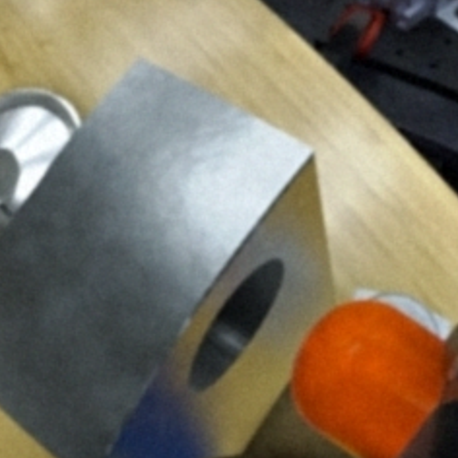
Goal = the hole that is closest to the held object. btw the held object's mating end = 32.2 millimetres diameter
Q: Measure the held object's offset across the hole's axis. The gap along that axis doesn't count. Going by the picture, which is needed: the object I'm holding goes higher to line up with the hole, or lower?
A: lower

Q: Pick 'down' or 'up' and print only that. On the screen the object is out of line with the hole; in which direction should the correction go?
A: down

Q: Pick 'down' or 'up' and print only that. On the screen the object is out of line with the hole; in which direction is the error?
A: up

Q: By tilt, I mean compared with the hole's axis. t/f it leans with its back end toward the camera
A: false
